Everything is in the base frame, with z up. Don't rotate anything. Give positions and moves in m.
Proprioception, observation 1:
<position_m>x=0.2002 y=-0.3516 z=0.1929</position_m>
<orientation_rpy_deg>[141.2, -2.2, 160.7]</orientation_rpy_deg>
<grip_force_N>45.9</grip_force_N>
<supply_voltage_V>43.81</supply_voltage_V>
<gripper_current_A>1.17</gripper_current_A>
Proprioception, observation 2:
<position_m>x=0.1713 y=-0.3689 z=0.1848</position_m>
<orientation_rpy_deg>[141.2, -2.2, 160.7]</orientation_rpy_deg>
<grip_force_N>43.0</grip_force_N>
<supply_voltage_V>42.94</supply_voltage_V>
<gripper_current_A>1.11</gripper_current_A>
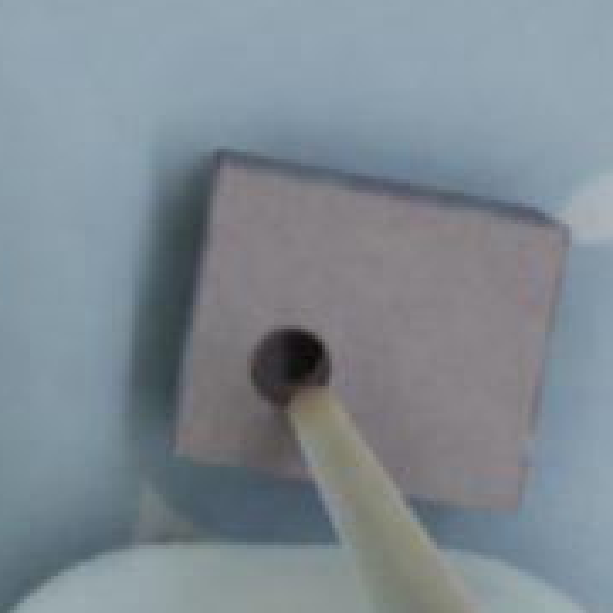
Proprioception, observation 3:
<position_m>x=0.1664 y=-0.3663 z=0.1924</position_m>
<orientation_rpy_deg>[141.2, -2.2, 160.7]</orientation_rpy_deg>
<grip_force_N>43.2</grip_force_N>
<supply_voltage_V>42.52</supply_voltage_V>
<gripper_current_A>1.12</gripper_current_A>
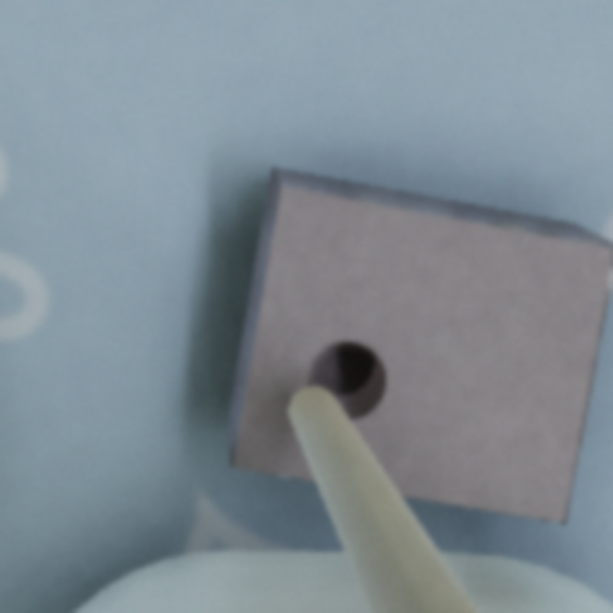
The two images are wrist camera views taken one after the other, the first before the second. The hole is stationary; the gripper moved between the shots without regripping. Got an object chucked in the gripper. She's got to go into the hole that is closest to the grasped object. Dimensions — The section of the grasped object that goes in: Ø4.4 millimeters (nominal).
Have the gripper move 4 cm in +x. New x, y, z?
x=0.2064 y=-0.3663 z=0.1924
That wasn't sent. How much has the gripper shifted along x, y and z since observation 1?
x=-0.0338 y=-0.0147 z=-0.0005
